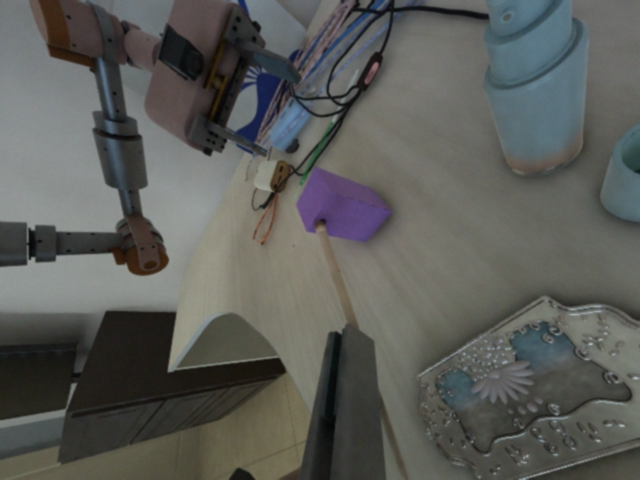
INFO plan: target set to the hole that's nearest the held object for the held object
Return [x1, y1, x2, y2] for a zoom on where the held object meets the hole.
[260, 170, 360, 270]
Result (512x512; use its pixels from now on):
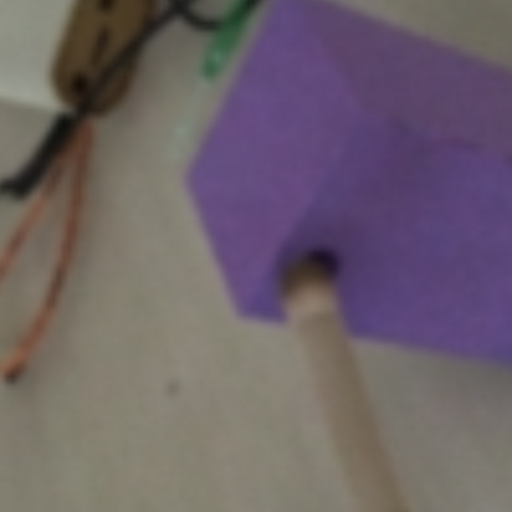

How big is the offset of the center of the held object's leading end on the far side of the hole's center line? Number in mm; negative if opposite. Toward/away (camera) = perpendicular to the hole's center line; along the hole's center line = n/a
-4.1

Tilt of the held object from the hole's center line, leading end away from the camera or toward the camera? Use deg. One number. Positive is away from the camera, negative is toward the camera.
-8

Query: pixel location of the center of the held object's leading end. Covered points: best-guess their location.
(297, 267)

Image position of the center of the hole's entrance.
(313, 272)

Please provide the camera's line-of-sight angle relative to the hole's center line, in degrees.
46

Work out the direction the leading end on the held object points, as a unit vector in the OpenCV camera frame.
[-0.26, -0.81, 0.53]

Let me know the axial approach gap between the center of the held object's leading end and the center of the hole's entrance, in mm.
1.0

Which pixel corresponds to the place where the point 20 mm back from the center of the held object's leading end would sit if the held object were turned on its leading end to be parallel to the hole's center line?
(334, 346)

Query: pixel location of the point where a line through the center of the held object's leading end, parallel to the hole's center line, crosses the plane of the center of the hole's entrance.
(296, 263)

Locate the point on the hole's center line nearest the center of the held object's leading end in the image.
(315, 276)
